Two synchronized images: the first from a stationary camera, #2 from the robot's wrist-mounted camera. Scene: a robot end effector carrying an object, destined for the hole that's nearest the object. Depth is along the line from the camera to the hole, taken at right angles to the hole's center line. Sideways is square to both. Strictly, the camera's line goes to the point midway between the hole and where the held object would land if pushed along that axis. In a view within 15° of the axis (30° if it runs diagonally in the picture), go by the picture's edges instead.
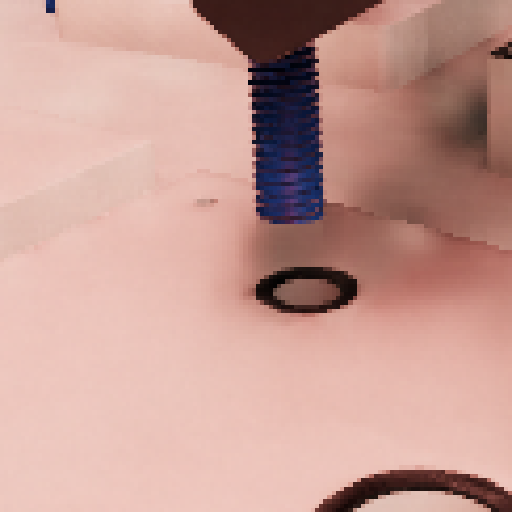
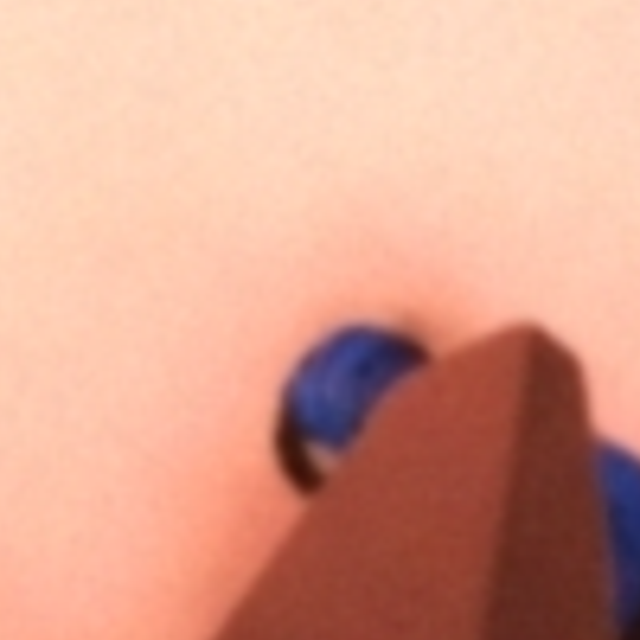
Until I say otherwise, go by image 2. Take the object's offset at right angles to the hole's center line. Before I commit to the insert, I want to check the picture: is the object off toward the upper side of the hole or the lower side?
It's off toward the upper side in the picture.
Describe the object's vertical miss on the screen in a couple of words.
Too far up
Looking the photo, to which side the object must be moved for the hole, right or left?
Right
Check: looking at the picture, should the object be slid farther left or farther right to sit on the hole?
Farther right
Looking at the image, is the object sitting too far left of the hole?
Yes
